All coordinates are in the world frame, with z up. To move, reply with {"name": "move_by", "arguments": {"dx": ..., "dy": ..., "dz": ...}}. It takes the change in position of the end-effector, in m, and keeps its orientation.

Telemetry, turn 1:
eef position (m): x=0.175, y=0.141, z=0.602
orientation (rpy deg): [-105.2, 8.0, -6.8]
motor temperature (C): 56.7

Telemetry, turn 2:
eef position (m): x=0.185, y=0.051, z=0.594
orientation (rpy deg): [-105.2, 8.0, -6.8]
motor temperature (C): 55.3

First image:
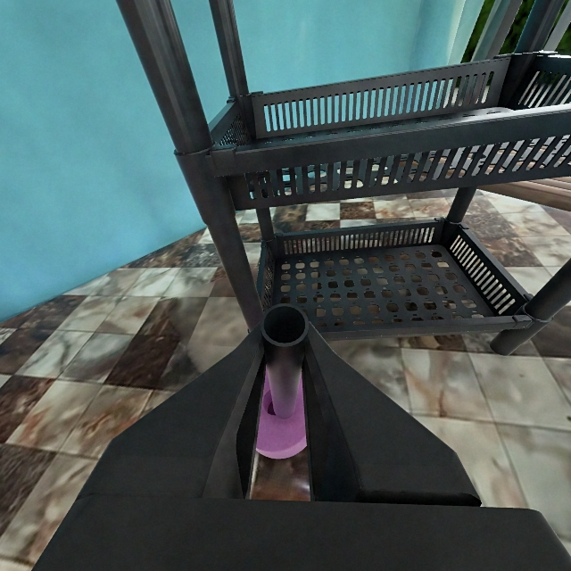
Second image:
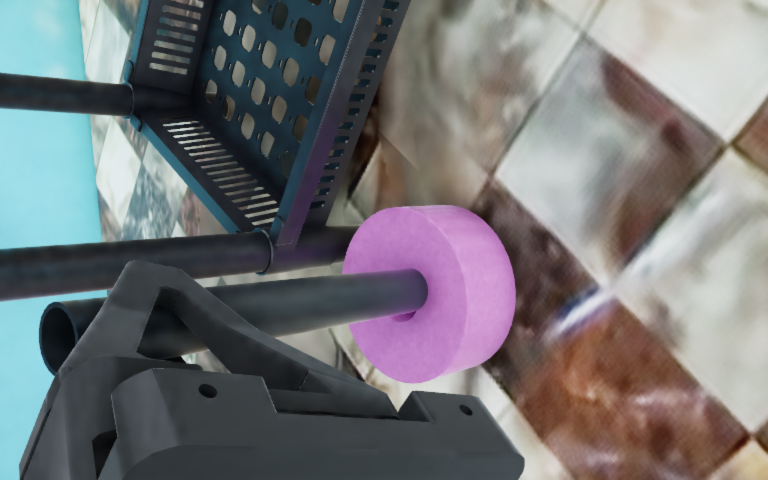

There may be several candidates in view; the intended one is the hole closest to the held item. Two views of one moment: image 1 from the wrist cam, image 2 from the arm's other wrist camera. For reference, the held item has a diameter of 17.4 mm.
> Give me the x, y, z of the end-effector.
x=0.185, y=0.051, z=0.594
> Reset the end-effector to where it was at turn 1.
{"name": "move_by", "arguments": {"dx": -0.010, "dy": 0.090, "dz": 0.008}}
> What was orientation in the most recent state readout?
[-105.2, 8.0, -6.8]
